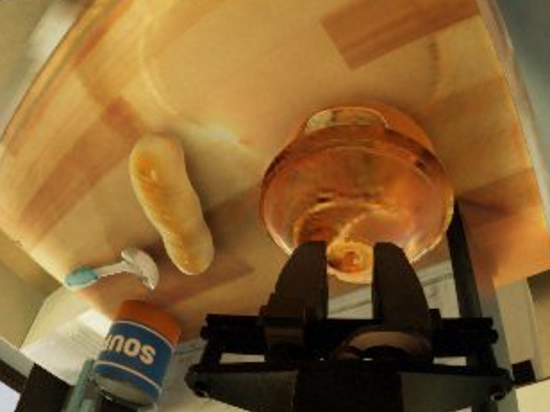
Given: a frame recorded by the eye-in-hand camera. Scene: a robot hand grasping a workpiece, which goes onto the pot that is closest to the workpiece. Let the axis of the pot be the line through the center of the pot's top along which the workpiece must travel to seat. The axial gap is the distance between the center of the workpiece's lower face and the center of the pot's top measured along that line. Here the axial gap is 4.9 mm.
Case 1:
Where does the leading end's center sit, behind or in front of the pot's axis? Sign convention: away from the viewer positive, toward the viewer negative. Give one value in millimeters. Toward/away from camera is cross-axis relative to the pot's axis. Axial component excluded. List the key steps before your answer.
Leading end at (352, 217), pot at (355, 211)
Gap along the axis ≈ 4.9 mm
Pushed straight on, it lands at (353, 210)
Its miss has a component of 1.2 px toward the viewer
Scale that way ≈ 1.67 px/mm
Offset = 1.2 / 1.67 = 0.7 mm
Answer: -0.7
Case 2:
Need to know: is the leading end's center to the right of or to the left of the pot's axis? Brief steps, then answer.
Leading end at (352, 217), pot at (355, 211)
Gap along the axis ≈ 4.9 mm
Pushed straight on, it lands at (353, 210)
Its miss has a component of 2.9 px to the left
Scale that way ≈ 2.19 px/mm
Offset = 2.9 / 2.19 = 1.3 mm
Answer: Left
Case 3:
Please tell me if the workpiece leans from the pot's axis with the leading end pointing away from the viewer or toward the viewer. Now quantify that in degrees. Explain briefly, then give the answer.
If it were straight, the workpiece would be seen about 41° from end-on
It's seen about 45° from end-on
Its rear end leans 45 - 41 = 4° away from the viewer, so its leading end points toward the viewer
Answer: Toward, 4 degrees
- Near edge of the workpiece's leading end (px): (357, 138)
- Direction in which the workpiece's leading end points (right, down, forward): [0.01, -0.75, 0.66]
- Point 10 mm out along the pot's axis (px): (355, 226)
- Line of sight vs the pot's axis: 40 degrees
